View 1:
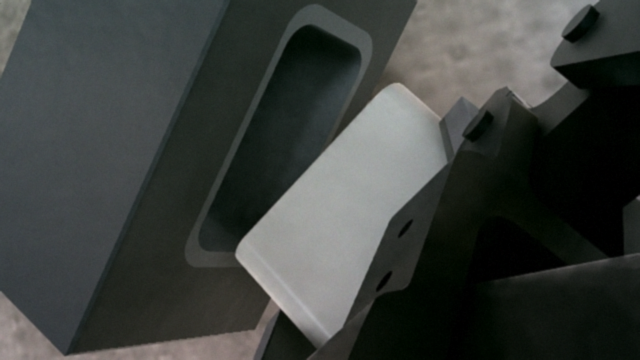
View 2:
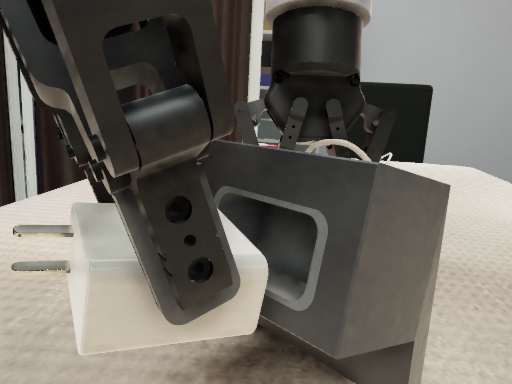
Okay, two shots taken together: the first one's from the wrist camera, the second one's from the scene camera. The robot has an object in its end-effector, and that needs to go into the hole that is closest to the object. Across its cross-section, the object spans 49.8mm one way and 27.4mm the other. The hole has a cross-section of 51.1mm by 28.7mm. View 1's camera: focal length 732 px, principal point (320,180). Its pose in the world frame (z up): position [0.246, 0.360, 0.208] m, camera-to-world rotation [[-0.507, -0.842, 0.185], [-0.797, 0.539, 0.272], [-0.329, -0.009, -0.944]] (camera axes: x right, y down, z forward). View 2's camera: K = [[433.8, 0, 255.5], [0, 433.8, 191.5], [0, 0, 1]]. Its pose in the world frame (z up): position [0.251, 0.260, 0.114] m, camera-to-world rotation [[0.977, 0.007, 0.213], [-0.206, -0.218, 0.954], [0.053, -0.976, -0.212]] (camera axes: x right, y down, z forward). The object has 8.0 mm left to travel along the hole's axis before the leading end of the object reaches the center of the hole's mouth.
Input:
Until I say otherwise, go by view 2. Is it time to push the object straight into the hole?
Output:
Not yet. Swing the object's back end 3 degrees up in the image and 15 degrees toward the camera, pivoting on its leading end. Roll it 11 degrees counterclockwise, as seen from its back end. Move the object 8 mm up in the image and 4 mm toward the camera. Then slide it straight in.
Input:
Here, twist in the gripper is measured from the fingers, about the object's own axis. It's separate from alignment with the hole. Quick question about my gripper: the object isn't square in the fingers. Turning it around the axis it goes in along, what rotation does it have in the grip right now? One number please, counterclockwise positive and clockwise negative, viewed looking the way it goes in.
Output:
-12°
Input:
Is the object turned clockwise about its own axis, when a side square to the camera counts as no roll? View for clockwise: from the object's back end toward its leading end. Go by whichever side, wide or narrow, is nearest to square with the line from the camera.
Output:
Yes
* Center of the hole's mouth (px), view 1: (283,147)
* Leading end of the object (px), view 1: (328,177)
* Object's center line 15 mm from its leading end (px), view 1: (376,225)
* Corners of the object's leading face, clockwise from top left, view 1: (394,73), (419,109), (274,263), (224,255)
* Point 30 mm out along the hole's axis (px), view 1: (395,215)
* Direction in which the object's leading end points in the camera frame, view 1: [-0.66, -0.67, 0.34]
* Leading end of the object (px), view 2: (231,263)
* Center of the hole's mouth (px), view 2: (257,241)
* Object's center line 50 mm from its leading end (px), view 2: (77,269)
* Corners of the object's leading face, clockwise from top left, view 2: (212,201), (272,262), (254,341), (201,264)
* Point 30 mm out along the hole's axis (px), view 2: (187,237)
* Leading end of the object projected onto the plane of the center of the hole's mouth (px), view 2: (248,264)
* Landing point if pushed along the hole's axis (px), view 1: (301,161)
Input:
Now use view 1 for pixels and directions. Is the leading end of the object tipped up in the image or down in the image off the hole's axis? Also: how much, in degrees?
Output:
Up, 13 degrees
